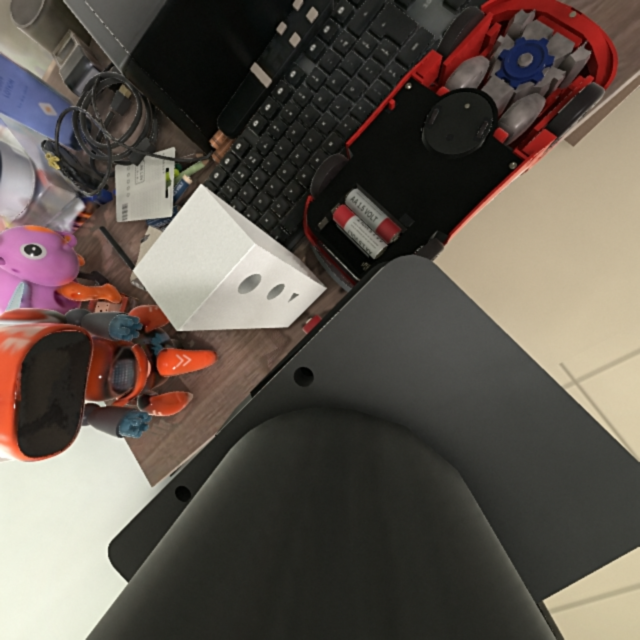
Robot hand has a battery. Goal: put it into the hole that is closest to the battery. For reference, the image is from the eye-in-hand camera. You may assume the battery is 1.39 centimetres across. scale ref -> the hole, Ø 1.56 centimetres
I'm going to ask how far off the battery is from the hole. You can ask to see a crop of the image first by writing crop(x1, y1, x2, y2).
crop(240, 240, 340, 340)
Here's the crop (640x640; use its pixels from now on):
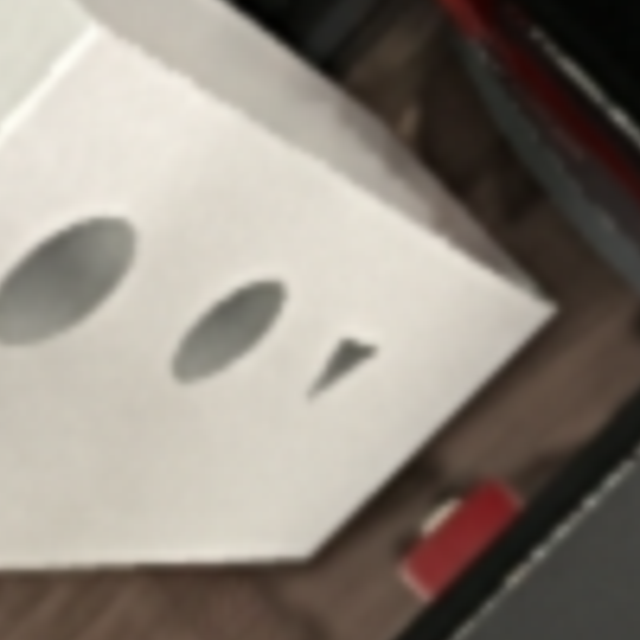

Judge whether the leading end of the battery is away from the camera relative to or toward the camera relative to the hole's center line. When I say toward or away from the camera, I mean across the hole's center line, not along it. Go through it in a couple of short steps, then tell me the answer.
Leading end at (438, 514), hole at (229, 331)
Gap along the axis ≈ 31.8 mm
Pushed straight in, it lands at (246, 298)
Its miss has a component of 13.7 px toward the camera
Scale that way ≈ 3.71 px/mm
Offset = 13.7 / 3.71 = 3.7 mm
Answer: Toward

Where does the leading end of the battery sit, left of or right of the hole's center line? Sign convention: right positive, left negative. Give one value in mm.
3.8
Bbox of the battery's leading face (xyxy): [391, 470, 484, 559]
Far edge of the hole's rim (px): (248, 351)
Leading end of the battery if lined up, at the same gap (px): (416, 544)
